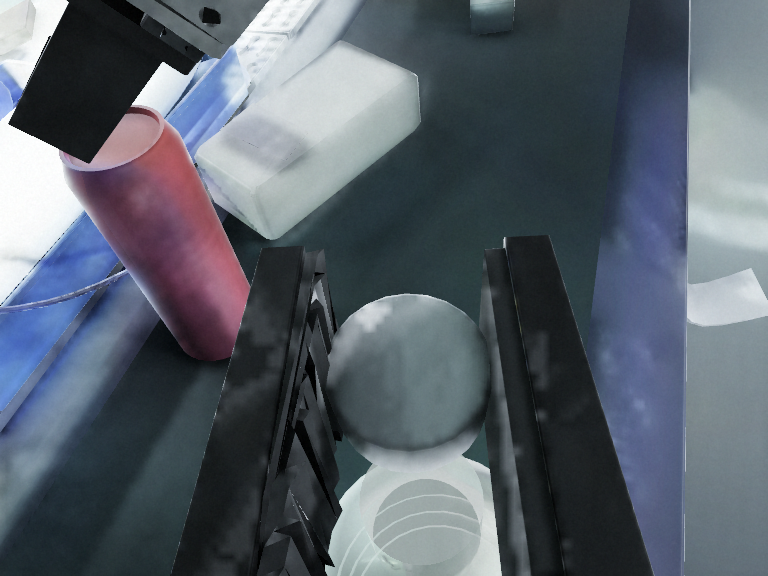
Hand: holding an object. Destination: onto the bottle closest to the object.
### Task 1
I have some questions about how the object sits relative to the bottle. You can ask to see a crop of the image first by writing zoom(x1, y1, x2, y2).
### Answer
zoom(250, 226, 600, 576)
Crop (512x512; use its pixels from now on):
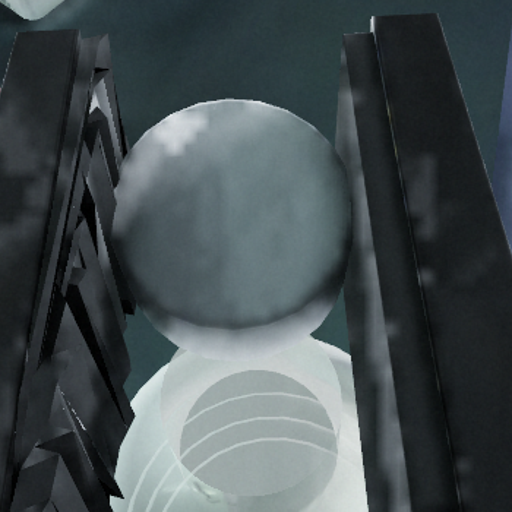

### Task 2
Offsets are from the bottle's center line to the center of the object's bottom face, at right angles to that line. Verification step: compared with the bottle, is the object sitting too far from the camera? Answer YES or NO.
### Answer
YES

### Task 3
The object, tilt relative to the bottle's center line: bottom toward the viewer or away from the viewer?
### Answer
Away

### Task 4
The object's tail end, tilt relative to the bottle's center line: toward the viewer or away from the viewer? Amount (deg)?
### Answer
7° toward
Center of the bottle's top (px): (250, 398)
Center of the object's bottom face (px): (235, 251)
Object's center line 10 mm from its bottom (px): (231, 217)
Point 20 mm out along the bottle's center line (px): (239, 333)
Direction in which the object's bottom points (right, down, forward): [0.08, 0.51, 0.86]
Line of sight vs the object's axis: 20°
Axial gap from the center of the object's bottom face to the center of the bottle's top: 16.8 mm
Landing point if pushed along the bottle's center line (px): (244, 312)
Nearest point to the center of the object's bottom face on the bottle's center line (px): (241, 345)
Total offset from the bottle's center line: 11.0 mm
